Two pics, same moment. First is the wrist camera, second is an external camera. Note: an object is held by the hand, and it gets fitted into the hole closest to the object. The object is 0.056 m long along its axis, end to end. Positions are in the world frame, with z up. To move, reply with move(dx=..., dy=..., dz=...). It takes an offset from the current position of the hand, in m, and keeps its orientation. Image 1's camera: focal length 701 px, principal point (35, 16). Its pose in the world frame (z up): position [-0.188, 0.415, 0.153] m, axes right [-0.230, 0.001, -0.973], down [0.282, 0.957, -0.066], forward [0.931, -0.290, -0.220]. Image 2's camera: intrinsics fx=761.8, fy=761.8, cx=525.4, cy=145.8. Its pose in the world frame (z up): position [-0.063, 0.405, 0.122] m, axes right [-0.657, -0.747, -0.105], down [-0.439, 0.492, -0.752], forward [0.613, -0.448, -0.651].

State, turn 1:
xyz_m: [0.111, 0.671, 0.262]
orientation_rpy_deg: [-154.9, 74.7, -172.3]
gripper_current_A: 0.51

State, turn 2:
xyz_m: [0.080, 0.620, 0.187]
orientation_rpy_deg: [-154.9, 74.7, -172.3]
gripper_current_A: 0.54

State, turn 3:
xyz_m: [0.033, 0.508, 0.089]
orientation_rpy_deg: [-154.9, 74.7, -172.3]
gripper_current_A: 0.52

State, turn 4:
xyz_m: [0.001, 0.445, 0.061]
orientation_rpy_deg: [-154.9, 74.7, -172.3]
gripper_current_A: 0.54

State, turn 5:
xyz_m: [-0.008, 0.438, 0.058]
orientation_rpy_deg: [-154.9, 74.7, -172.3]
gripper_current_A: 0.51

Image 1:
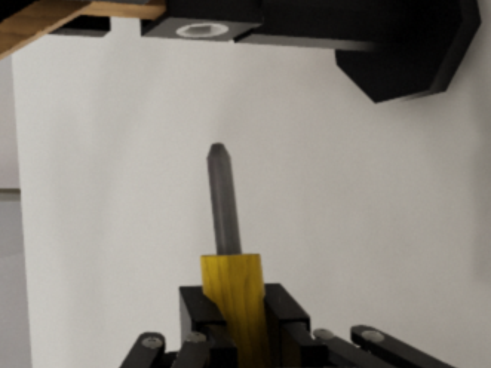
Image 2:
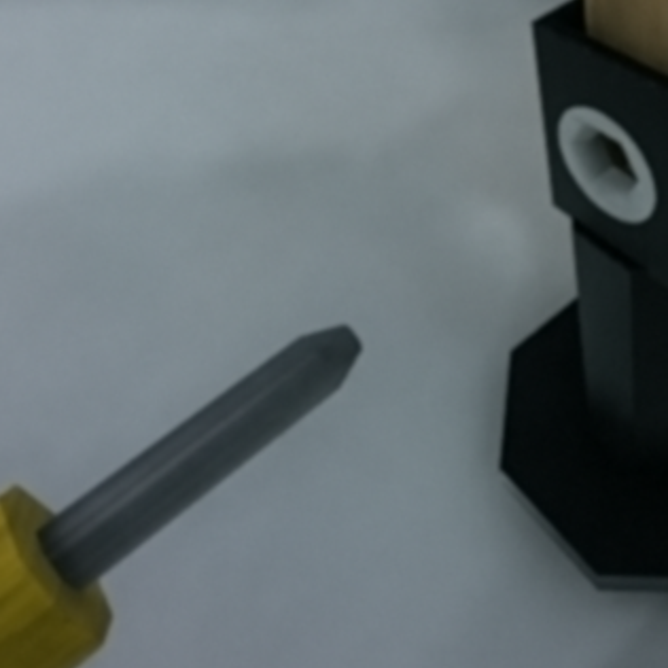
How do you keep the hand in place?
move(dx=0.000, dy=0.000, dz=0.000)
